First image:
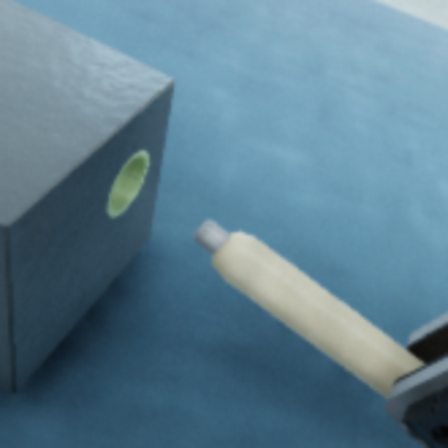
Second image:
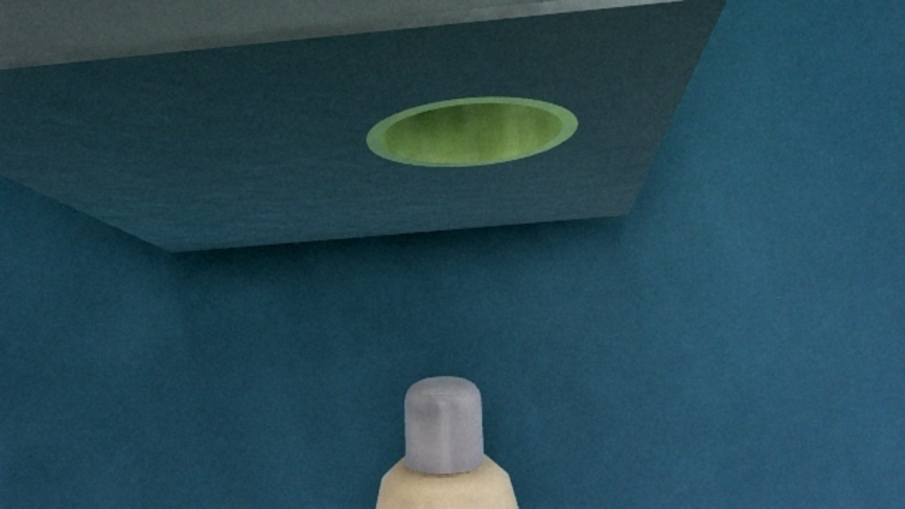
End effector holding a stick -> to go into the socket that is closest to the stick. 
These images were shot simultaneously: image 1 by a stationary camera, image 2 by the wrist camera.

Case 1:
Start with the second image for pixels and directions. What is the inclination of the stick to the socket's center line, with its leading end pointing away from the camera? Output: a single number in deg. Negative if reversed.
-14
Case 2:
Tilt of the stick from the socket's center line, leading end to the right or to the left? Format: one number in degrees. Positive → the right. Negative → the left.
2
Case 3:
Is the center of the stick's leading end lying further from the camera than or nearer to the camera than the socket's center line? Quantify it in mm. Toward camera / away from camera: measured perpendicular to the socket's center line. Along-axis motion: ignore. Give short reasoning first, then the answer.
The second image: leading end at (442, 380), socket at (471, 136)
The first image: leading end at (199, 227), socket at (128, 183)
Let g be the gap along the axis, d the offset away from the second image's camera, and s the offset to the right in the second image
s ≈ -3.8 mm
In the second image it looks 19.3 mm out along the axis: 0.95 g + 0.32 d + 0.01 s = 19.3
In the first image it looks 2.4 mm across the axis (down is positive): 0.74 d - 0.68 s = 2.4
Solving: g = 20.4 mm, d = -0.2 mm
Answer: 0.2 mm nearer
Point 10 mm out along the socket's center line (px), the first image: (166, 201)
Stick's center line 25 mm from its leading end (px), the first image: (282, 289)
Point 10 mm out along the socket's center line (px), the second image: (479, 250)
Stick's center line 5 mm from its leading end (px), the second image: (444, 441)
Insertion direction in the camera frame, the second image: [-0.06, -0.98, 0.19]
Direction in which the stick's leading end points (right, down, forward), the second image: [-0.03, -1.00, -0.06]
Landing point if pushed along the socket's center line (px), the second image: (427, 138)
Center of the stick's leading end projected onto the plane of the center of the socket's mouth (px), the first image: (120, 191)
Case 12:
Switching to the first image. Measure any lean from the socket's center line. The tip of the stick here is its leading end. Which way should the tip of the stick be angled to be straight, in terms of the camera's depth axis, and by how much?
Away from the camera, 8°
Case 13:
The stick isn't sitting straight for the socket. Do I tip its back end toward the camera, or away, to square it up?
Toward
